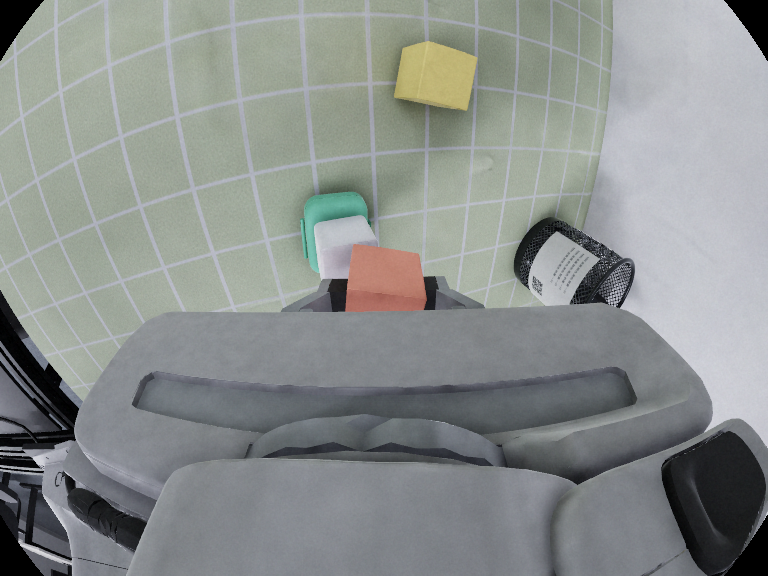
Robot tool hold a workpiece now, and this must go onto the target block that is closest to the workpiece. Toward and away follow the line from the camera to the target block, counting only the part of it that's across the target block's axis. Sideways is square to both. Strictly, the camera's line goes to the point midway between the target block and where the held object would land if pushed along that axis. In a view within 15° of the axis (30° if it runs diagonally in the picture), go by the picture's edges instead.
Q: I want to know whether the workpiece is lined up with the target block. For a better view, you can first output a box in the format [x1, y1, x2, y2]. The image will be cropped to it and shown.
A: [260, 170, 450, 360]
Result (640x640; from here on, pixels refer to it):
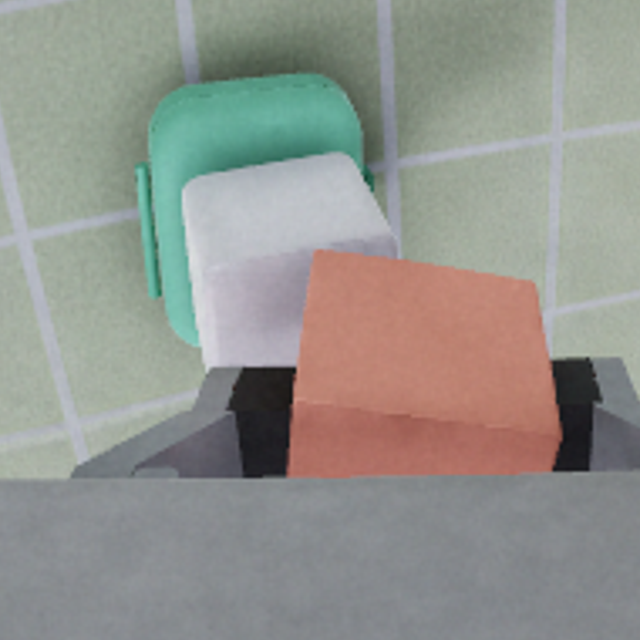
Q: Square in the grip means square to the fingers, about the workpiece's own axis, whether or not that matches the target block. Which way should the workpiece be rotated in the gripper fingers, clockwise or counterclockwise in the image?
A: Counterclockwise
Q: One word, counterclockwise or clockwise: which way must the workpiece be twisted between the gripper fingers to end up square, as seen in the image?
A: counterclockwise
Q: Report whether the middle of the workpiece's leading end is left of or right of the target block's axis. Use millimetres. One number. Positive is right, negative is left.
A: 13
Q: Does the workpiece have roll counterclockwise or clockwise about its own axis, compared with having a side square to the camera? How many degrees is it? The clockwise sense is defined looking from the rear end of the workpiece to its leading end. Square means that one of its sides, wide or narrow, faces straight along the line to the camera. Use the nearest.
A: Clockwise, 6 degrees
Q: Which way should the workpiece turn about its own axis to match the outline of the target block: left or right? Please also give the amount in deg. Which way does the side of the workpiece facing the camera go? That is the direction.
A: Left, 8 degrees
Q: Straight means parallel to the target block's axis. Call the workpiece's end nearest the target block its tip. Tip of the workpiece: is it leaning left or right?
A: Right.
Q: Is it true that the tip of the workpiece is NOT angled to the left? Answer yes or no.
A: yes
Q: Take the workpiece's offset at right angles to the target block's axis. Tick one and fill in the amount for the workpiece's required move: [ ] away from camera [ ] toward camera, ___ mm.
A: Toward camera, 6 mm
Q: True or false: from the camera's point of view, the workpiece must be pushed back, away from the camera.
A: False
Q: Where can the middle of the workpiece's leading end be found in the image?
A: (411, 351)
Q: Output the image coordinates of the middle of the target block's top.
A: (306, 334)
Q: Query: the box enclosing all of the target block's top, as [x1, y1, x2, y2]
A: [196, 230, 402, 432]
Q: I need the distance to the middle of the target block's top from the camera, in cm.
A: 17.2 cm
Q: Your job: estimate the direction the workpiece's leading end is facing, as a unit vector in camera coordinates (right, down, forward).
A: [0.02, -0.66, 0.75]
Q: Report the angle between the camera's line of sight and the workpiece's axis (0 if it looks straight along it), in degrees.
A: 39 degrees
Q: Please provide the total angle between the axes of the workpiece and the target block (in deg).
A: 22 degrees
